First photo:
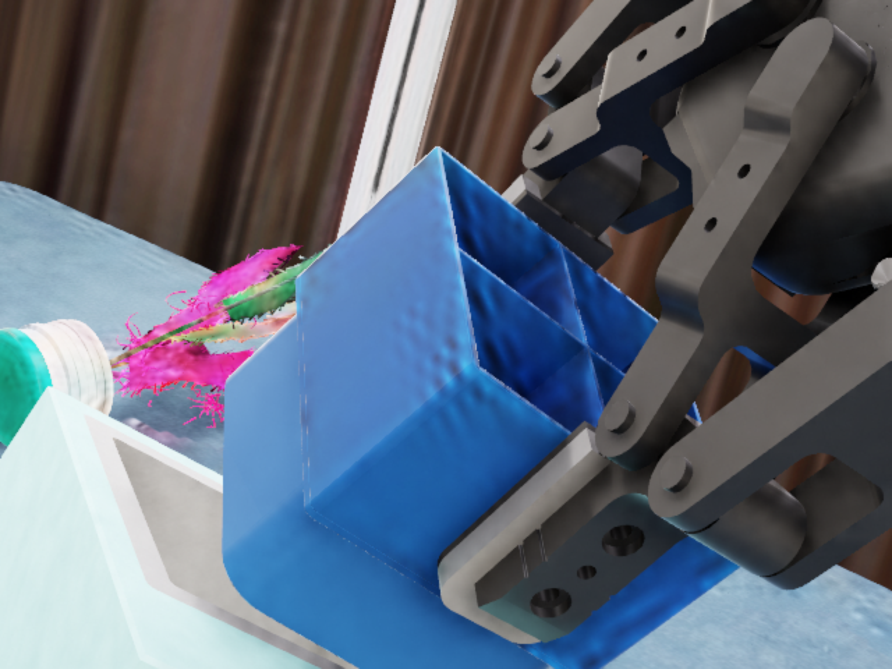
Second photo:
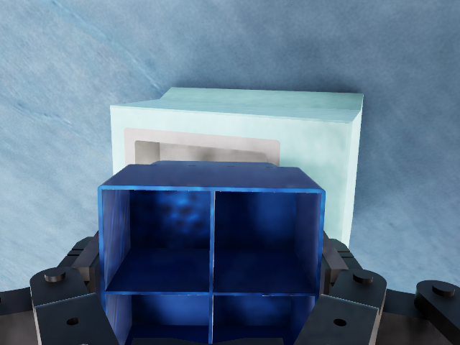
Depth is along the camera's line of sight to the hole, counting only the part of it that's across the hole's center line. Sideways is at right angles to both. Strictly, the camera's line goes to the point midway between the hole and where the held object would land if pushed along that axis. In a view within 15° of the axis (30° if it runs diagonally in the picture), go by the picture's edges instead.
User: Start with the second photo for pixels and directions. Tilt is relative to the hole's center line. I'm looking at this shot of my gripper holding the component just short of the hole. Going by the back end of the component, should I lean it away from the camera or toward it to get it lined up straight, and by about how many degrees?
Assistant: Away from the camera, 19°
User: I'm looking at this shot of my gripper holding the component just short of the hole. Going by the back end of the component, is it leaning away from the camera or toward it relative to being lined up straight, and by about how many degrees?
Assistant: Toward the camera, 19°
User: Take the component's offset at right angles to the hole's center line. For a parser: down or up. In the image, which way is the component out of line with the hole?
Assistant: down
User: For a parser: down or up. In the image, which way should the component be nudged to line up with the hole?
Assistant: up
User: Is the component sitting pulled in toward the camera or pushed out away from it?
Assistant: Pulled in toward the camera, 10.8 mm.
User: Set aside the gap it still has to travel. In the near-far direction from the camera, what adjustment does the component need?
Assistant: Move it farther from the camera.
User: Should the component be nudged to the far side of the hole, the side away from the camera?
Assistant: Yes
